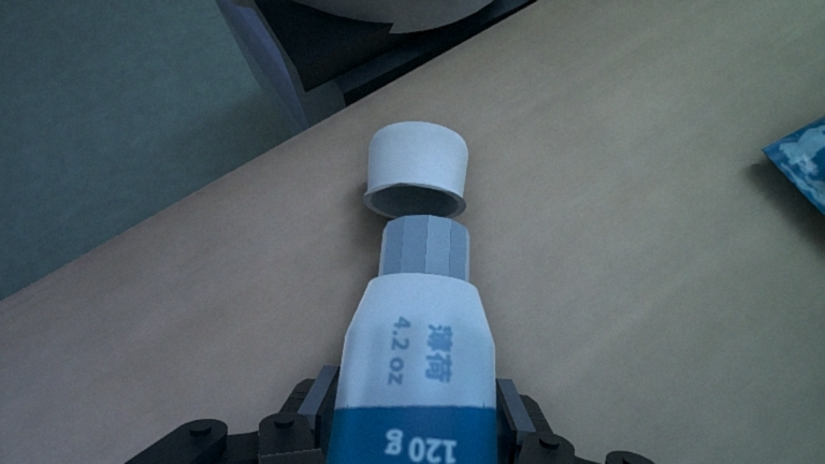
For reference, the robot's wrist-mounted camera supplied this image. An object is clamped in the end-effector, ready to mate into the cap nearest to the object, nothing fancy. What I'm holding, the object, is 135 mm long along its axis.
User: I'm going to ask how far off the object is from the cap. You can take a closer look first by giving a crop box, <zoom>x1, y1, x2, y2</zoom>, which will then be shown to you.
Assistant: <zoom>190, 74, 580, 464</zoom>
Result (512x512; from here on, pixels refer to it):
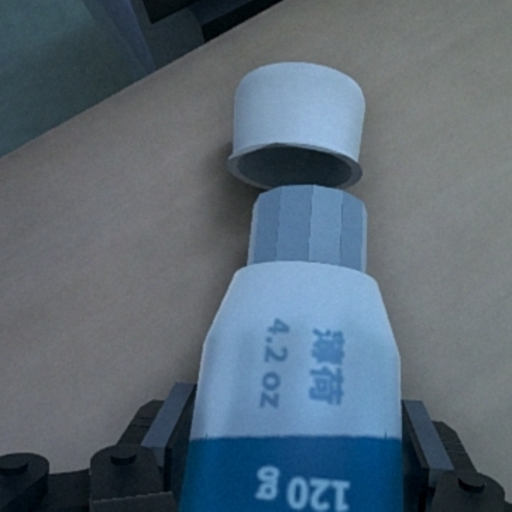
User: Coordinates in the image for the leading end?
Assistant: (310, 209)
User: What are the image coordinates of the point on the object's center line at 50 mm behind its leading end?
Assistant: (298, 388)
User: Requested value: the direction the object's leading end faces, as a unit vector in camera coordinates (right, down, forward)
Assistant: [0.07, -0.91, 0.42]
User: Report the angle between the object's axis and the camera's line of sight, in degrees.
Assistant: 65.5°
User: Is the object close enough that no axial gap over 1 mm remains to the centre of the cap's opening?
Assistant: No
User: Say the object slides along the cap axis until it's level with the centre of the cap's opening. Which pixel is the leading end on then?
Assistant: (313, 171)
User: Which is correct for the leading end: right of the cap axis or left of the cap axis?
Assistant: Right
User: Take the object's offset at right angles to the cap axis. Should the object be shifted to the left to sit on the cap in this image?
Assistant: Yes
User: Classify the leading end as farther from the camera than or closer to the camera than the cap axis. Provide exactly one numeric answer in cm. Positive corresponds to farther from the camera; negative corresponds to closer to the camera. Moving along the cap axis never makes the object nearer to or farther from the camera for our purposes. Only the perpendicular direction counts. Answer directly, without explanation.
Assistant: -0.04
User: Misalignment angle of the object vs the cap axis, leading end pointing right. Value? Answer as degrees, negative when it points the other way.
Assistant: -0.2
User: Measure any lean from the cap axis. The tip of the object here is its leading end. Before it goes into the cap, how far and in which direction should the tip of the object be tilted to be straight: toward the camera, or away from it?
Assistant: 6.3° toward the camera
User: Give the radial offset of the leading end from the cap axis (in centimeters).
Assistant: 0.55 cm
